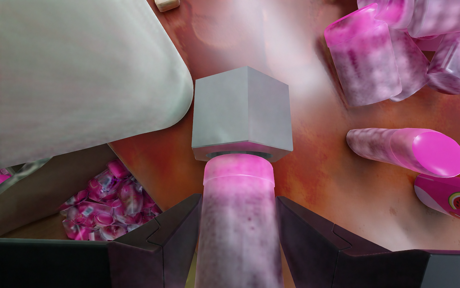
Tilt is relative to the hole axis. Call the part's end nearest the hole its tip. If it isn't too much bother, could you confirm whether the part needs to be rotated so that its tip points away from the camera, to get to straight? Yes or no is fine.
No

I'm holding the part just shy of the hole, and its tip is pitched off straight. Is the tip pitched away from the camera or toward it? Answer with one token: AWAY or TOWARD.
AWAY

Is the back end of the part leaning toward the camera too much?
Yes
